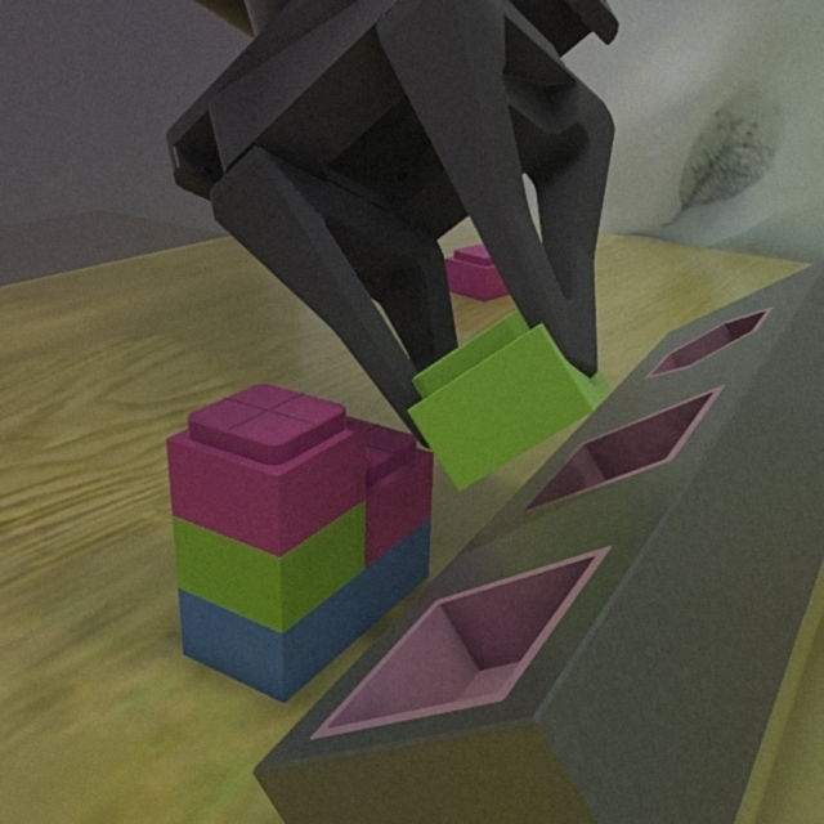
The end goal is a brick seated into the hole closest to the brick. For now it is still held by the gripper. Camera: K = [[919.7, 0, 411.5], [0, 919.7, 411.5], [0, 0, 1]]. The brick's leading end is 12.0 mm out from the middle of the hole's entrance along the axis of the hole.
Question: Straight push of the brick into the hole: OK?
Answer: Not yet. Tilt the brick's rear end 2° right and 6° toward the camera, pivoting on its leading end. Roll it 19° clockwise, as seen from its rear end. Shift the brick 13.3 mm right and 5.1 mm away from the camera. Then slide it straight in.
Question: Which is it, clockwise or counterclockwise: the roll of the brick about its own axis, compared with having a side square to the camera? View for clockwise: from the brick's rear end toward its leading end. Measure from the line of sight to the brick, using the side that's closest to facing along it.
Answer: clockwise
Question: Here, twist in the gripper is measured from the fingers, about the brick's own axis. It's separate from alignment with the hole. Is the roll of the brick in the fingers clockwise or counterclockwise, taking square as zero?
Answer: counterclockwise
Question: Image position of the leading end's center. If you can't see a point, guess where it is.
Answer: [538, 437]
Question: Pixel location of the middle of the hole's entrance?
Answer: [619, 450]
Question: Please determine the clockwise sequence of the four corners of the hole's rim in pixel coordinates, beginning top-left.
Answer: [583, 444], [714, 391], [665, 459], [522, 511]
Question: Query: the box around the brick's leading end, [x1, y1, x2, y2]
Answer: [457, 387, 612, 492]
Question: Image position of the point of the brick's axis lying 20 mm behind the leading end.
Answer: [487, 356]
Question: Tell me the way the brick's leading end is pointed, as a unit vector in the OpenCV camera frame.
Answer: [0.53, 0.85, -0.03]
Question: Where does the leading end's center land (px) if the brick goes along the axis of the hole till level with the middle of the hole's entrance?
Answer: [567, 486]
